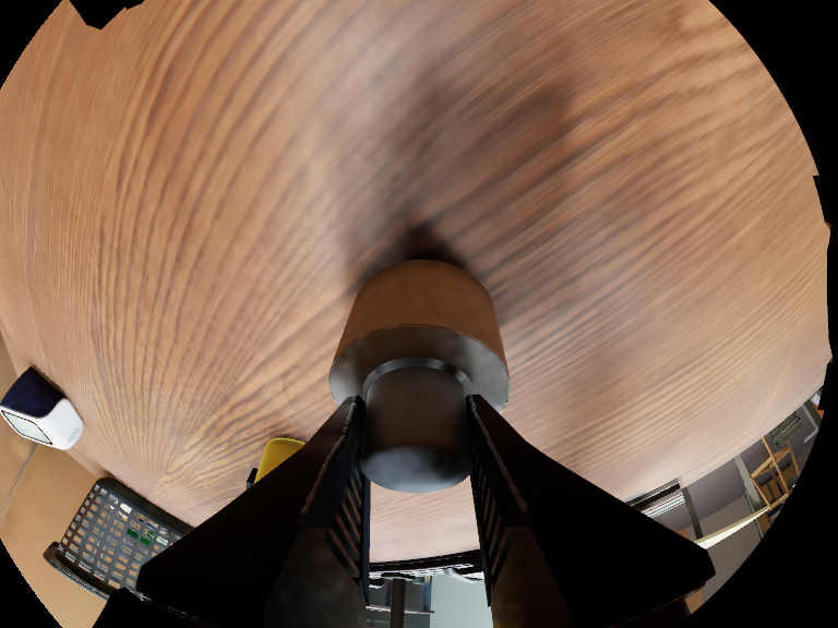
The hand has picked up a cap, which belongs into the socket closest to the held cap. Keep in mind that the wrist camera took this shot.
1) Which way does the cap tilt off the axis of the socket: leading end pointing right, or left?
left
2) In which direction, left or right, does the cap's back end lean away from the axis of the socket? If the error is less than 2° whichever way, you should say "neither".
right
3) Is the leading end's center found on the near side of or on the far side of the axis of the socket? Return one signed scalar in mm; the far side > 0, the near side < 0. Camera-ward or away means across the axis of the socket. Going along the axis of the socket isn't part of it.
-0.3
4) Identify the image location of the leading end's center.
(417, 401)
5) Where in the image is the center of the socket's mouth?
(418, 397)
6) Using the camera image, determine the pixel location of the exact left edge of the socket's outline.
(363, 392)
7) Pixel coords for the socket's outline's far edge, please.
(416, 428)
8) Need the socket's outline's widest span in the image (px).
112
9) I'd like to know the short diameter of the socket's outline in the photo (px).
71
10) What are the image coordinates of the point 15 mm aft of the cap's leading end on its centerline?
(417, 439)
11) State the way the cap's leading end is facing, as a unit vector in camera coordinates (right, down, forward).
[0.00, -0.58, 0.81]
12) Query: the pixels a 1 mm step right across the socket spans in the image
3.1
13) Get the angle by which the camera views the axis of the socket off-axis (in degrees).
50.6
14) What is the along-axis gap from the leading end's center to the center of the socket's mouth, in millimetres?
1.9
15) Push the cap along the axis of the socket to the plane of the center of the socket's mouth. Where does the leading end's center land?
(417, 396)
